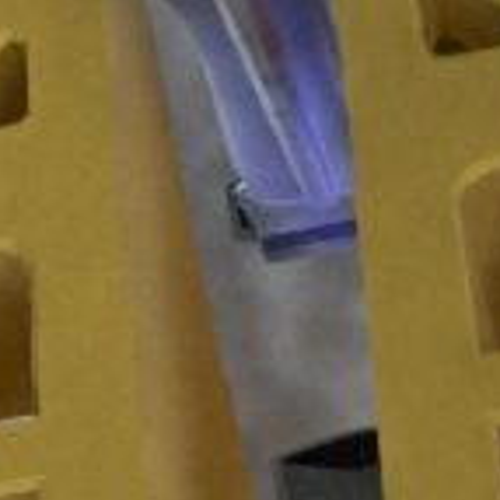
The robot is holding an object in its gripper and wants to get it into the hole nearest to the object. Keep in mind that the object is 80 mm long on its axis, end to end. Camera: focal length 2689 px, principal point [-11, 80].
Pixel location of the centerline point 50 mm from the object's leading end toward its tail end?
[249, 6]
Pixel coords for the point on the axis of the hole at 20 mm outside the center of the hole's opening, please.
[336, 204]
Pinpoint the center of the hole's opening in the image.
[325, 201]
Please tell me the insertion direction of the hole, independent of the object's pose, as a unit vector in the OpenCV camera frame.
[0.09, 0.03, 1.00]
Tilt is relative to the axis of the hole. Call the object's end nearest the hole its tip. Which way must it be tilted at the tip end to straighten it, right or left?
left
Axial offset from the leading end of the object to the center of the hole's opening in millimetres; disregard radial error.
Can't tell exactly from nearly end-on: roughly 7 to 28 mm. A side view would settle it.
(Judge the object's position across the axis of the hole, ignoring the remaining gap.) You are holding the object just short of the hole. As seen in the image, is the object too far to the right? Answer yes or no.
Yes
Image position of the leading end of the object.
[342, 230]
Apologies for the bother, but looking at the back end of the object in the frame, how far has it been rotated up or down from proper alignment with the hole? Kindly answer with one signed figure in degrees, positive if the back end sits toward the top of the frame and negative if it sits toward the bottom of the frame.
+14.7°
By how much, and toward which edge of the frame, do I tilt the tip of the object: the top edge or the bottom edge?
14.7° toward the top edge
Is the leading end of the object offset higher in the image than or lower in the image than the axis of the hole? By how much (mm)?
lower, 1.9 mm
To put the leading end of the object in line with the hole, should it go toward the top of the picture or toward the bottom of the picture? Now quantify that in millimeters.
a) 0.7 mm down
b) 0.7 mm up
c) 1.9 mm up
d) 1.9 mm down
c
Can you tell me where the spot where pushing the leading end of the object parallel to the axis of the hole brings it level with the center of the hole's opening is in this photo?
[334, 226]
